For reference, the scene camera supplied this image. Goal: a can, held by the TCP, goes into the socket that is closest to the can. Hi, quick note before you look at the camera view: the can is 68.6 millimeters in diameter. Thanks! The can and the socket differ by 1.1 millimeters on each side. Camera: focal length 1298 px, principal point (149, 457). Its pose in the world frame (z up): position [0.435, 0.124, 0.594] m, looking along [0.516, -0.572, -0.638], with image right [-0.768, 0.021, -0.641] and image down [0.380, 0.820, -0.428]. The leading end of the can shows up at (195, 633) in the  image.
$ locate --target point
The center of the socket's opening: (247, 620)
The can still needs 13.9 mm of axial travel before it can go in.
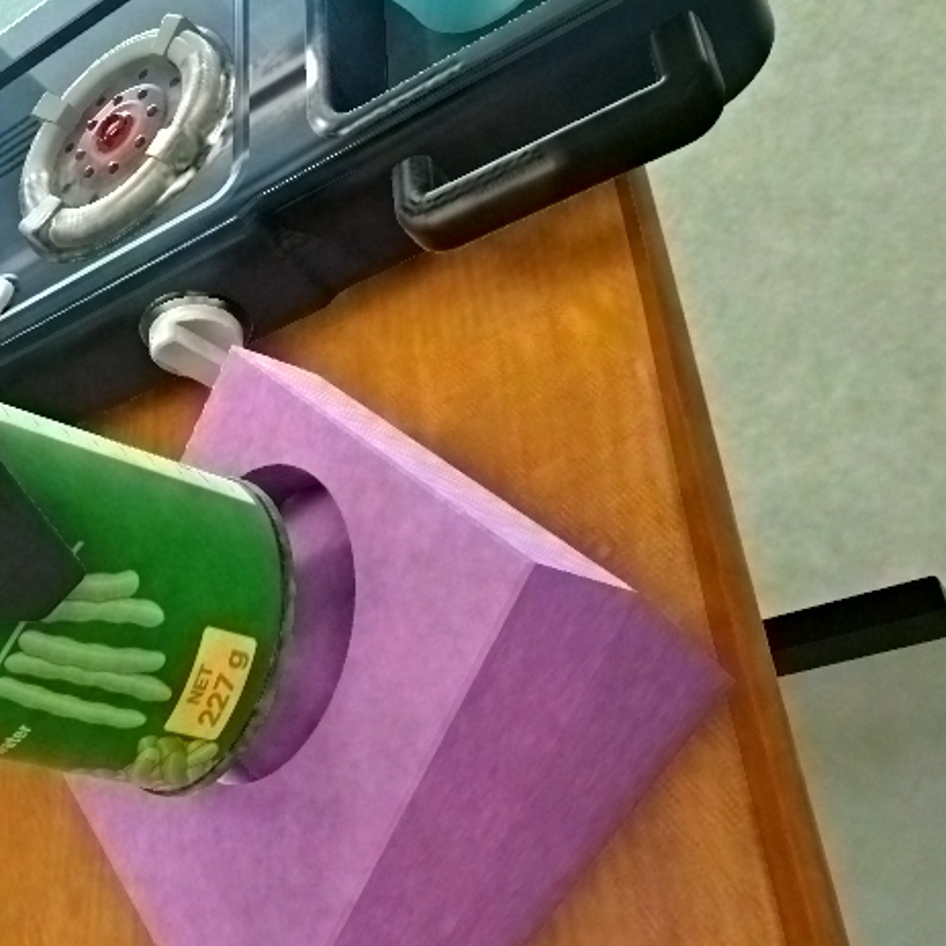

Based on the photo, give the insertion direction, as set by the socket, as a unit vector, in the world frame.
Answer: [-0.30, -0.06, -0.95]

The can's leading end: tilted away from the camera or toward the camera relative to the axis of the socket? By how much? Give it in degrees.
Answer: toward, 1°

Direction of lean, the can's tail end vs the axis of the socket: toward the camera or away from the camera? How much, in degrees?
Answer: away, 1°

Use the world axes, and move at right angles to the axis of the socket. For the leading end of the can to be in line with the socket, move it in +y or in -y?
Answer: -y

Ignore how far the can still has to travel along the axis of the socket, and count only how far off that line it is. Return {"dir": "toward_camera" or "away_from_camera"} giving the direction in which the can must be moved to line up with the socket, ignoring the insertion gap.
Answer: {"dir": "away_from_camera"}

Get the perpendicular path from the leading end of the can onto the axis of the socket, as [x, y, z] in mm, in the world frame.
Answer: [-0.9, -5.5, 0.6]

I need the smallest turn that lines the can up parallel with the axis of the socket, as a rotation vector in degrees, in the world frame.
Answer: [-2, 0, 1]

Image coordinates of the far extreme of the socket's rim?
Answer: (165, 602)

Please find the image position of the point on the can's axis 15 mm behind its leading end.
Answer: (136, 617)

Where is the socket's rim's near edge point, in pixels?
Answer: (350, 641)

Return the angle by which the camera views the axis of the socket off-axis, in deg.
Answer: 55°

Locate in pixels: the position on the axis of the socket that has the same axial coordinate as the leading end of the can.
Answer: (196, 608)

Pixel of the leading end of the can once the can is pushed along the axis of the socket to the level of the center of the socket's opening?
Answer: (247, 644)
